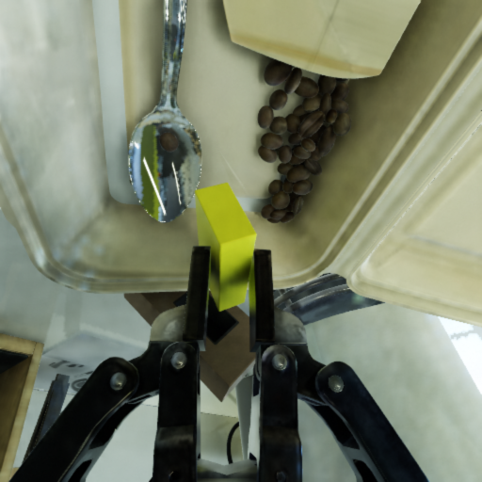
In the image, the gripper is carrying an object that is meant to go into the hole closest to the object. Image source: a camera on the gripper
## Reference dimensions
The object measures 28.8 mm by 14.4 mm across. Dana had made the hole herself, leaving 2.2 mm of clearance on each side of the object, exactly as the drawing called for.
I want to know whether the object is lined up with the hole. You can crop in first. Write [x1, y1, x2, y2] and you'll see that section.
[110, 160, 320, 370]
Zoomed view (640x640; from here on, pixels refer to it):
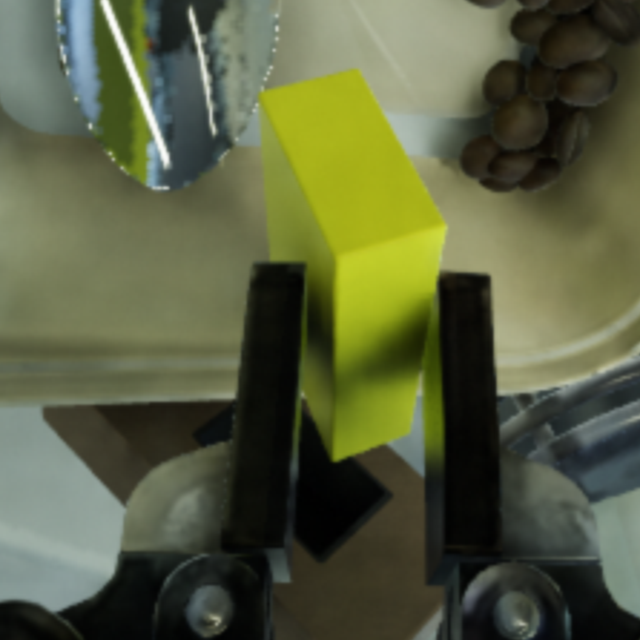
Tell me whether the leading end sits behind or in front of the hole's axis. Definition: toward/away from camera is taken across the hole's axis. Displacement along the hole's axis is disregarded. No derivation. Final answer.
behind
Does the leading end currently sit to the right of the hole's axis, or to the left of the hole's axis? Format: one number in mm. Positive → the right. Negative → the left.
+4.6
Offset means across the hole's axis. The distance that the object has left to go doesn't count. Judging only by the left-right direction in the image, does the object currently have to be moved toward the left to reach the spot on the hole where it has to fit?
Yes
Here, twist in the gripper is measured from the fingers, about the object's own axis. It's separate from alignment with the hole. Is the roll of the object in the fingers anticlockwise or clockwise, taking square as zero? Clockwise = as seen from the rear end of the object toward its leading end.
anticlockwise
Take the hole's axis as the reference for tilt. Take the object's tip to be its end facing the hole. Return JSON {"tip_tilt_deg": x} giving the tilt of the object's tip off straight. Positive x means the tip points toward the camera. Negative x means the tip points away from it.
{"tip_tilt_deg": -7}
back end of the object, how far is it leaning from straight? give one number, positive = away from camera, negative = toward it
-7°
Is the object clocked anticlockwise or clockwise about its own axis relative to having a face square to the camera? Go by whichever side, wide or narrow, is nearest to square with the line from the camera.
anticlockwise
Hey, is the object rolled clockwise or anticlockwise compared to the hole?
clockwise
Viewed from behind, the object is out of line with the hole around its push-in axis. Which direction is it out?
Clockwise
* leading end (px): (340,377)
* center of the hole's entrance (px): (292,465)
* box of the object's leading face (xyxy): [274, 299, 411, 464]
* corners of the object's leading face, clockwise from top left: (274,324), (348,299), (411,434), (331,464)
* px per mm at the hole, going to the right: 5.1
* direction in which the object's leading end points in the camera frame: [-0.07, 0.58, 0.81]
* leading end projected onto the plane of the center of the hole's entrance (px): (318,459)
